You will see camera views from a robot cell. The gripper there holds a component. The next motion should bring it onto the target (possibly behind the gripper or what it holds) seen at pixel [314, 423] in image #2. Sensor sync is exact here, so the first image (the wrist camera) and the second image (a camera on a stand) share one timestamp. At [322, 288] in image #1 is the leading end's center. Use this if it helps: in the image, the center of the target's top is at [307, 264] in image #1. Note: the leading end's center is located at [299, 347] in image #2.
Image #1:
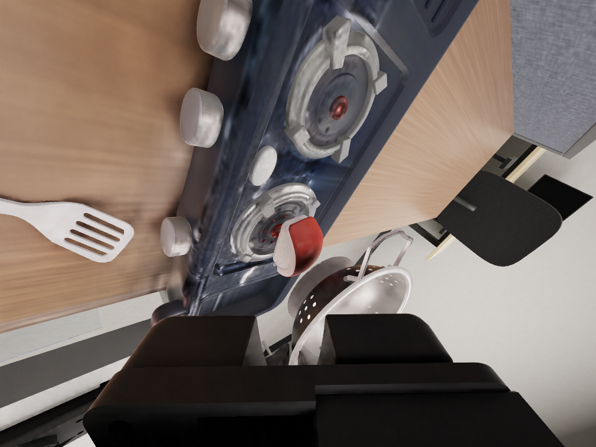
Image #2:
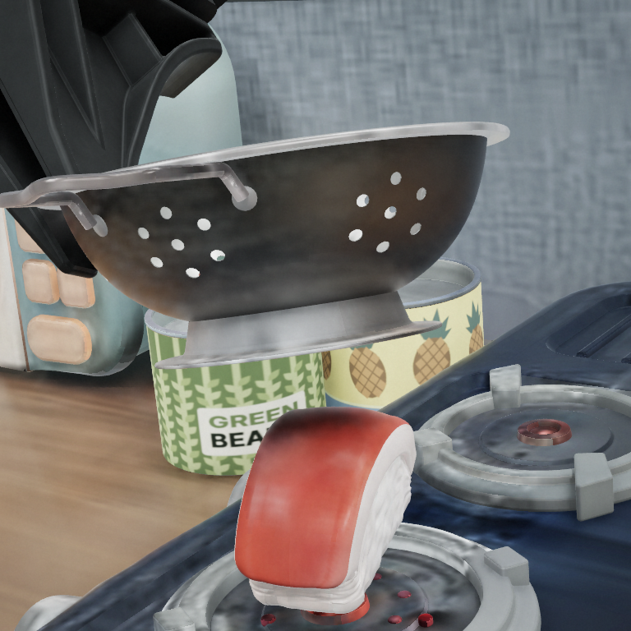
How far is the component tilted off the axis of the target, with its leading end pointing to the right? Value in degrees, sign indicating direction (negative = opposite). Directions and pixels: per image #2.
3

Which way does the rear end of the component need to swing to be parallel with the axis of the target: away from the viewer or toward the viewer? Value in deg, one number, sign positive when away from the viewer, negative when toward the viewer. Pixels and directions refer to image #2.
-16

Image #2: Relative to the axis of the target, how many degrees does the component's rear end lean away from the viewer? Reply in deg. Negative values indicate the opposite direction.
16

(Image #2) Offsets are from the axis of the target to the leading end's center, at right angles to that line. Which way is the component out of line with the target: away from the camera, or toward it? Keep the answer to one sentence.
It is out of line toward the camera.

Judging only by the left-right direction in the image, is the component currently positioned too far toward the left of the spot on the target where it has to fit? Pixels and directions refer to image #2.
Yes
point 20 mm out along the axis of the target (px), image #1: [324, 284]
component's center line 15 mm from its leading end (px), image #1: [334, 303]
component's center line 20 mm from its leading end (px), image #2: [284, 252]
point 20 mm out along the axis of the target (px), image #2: [305, 336]
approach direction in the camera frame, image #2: [0.09, 0.95, 0.31]
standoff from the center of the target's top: 20 mm
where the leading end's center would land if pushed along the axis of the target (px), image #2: [308, 436]
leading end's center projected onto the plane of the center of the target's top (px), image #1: [306, 269]
